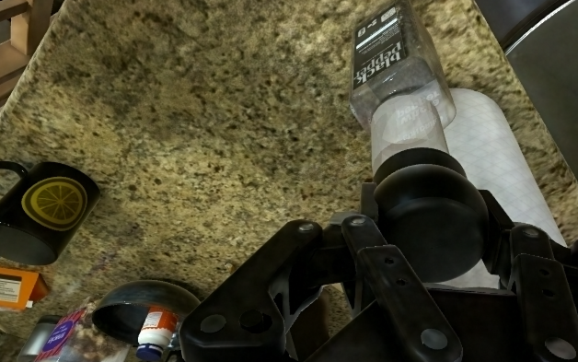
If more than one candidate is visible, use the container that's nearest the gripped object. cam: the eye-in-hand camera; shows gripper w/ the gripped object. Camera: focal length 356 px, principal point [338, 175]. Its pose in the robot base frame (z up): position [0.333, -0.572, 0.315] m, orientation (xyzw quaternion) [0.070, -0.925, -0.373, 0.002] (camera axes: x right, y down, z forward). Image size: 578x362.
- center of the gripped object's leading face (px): [418, 189]
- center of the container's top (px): [411, 169]
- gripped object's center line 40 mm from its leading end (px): [428, 243]
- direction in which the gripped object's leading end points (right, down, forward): [0.09, -0.52, 0.85]
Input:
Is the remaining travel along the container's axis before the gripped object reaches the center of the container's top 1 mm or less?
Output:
no
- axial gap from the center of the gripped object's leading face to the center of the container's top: 15 mm
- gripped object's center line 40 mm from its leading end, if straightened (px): [429, 256]
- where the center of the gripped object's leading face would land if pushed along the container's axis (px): [415, 169]
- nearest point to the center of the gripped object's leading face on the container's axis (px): [414, 188]
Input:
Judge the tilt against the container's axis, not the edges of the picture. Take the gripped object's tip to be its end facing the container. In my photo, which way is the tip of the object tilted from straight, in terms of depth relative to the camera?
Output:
Away from the camera
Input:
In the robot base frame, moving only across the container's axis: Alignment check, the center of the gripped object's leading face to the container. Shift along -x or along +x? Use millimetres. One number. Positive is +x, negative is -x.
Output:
2
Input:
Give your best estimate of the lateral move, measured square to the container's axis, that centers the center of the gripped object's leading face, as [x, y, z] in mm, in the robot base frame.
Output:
[2.2, 0.3, 0.0]
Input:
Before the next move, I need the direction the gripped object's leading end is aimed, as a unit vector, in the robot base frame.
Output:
[-0.07, 0.20, -0.98]
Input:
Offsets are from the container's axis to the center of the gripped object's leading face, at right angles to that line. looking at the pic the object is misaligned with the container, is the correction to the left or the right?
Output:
to the left
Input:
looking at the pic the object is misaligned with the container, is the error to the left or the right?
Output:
to the right
